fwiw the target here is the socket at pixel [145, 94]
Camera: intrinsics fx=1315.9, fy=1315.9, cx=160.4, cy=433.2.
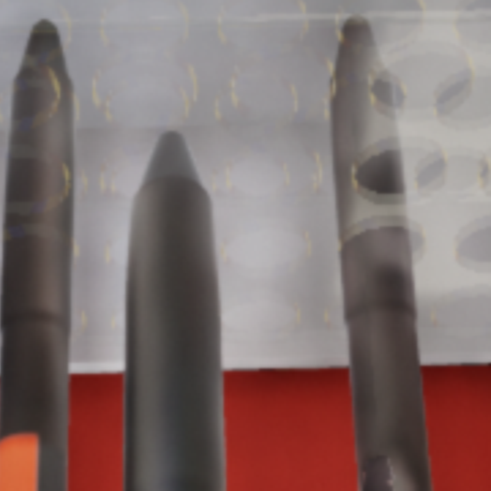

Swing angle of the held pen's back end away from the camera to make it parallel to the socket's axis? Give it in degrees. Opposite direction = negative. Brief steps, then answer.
If it were straight, the held pen would be seen about 49° from end-on
It's seen about 39° from end-on
Its back end leans 49 - 39 = 10° closer to the camera, so its leading end points farther from the camera
Answer: 10

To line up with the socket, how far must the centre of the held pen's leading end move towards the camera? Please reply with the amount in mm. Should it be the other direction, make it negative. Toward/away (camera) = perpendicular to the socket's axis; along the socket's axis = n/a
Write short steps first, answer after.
Leading end at (171, 137), socket at (145, 94)
Gap along the axis ≈ 2.6 mm
Pushed straight in, it lands at (170, 122)
Its miss has a component of 28.8 px farther from the camera
Scale that way ≈ 5.48 px/mm
Offset = 28.8 / 5.48 = 5.3 mm
Answer: 5.3

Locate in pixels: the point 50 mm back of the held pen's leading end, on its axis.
(174, 450)

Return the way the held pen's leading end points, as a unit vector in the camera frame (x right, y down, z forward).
[0.00, -0.79, 0.61]
